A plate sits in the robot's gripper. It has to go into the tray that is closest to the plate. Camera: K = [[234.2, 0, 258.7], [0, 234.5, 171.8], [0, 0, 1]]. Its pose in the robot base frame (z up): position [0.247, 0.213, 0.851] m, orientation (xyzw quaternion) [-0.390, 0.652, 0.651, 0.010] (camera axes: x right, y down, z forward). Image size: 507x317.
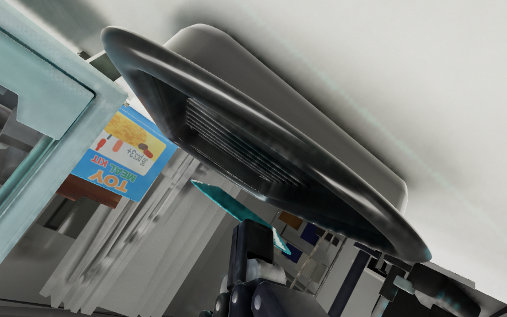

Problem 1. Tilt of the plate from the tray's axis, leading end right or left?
right
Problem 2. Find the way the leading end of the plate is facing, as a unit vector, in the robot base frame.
[-0.07, -0.05, -1.00]
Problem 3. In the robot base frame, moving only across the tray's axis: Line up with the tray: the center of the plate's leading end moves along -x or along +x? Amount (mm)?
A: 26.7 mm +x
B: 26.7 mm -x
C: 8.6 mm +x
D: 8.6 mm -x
A
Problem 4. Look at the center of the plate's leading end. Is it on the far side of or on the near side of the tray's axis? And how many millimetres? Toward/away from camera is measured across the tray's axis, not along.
Can't tell exactly from this view: probably between 6.0 mm to the near side and 22.0 mm to the far side. A closer look or another angle would help.
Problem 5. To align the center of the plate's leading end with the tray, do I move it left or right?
left
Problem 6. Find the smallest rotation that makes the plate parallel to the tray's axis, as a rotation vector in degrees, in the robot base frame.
[3, -4, 0]
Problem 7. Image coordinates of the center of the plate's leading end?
x=246, y=207
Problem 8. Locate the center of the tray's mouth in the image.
x=235, y=172
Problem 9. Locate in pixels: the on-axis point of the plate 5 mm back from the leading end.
x=243, y=212
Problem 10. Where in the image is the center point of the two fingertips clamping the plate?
x=252, y=227
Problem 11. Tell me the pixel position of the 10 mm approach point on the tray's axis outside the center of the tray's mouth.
x=228, y=183
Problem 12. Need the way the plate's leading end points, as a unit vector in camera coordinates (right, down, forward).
[0.59, -0.79, 0.15]
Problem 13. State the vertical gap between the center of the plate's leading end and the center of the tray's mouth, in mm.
18.5 mm
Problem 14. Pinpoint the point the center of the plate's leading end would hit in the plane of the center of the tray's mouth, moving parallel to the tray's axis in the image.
x=258, y=188
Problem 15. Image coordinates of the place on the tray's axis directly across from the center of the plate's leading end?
x=222, y=192
